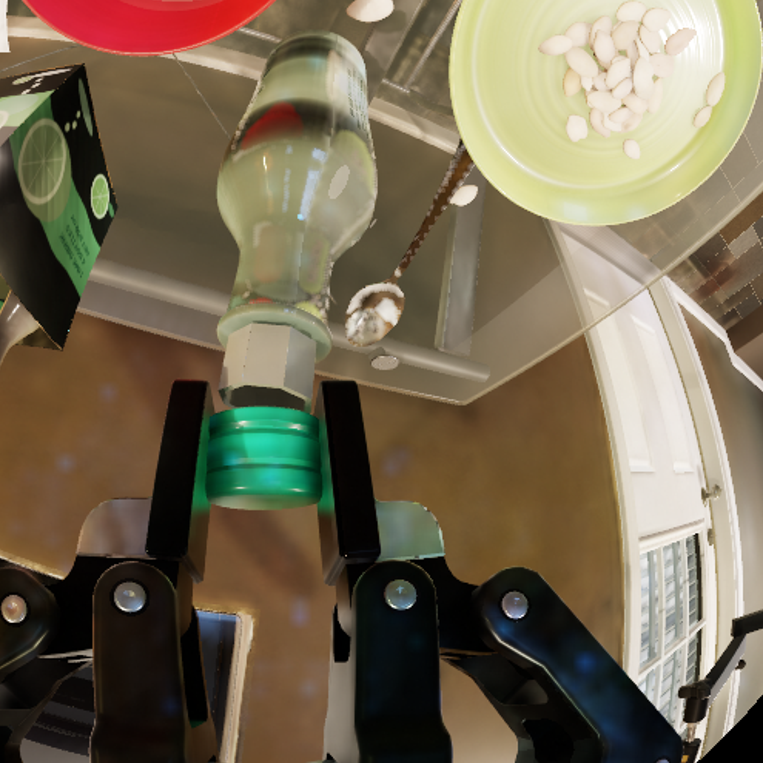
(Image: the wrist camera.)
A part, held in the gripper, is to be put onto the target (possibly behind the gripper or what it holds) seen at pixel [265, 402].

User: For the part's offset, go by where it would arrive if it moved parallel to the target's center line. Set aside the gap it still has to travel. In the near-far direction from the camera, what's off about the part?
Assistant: It's too far from the camera.
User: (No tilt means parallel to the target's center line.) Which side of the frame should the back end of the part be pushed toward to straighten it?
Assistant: Left
